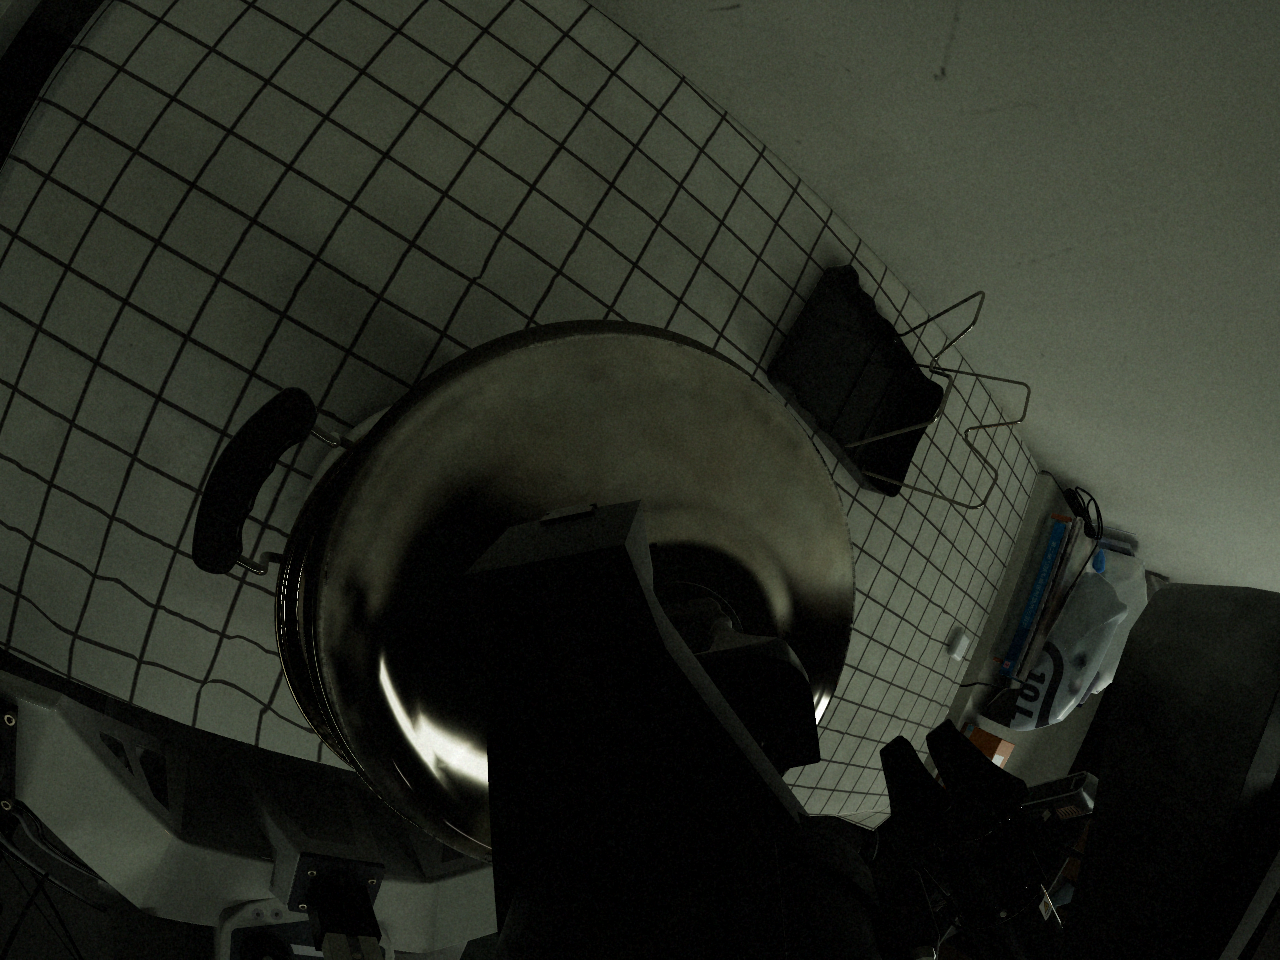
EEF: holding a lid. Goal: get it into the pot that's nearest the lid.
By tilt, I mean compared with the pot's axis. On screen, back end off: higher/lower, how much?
Higher, 6°

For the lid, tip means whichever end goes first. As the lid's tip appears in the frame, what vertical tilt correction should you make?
Tip tilted up
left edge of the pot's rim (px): [285, 658]
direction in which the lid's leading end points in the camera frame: [-0.42, -0.09, 0.90]
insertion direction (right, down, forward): [-0.52, -0.18, 0.84]
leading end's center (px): [611, 623]
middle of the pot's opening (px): [510, 617]

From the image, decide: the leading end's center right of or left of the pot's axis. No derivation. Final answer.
right

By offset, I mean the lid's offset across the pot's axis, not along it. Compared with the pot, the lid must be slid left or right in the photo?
Left
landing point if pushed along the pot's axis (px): [525, 557]
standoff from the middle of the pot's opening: 85.3 mm

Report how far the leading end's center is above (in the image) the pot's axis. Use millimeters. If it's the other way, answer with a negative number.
29.9

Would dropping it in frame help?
Yes
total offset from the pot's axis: 31.5 mm
